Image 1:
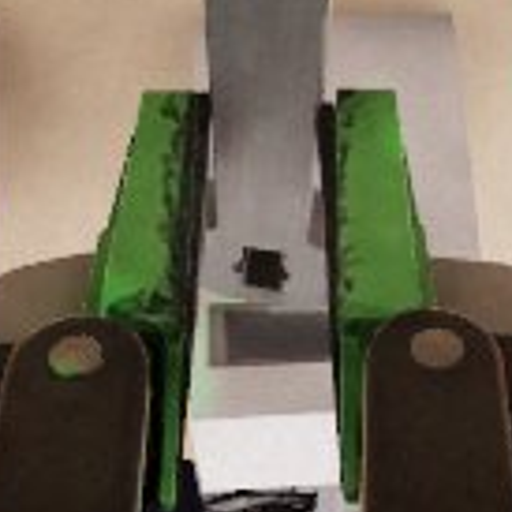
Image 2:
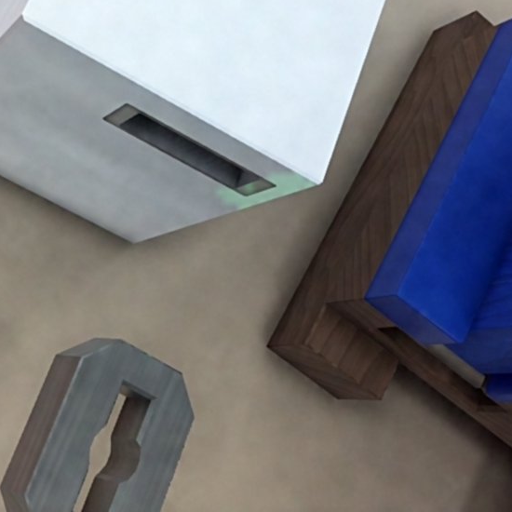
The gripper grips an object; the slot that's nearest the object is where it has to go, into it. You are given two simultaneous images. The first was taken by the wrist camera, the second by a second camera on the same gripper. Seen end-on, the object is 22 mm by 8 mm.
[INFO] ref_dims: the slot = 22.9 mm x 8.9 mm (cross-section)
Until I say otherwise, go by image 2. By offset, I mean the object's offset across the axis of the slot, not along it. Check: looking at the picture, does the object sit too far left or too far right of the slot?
Too far right
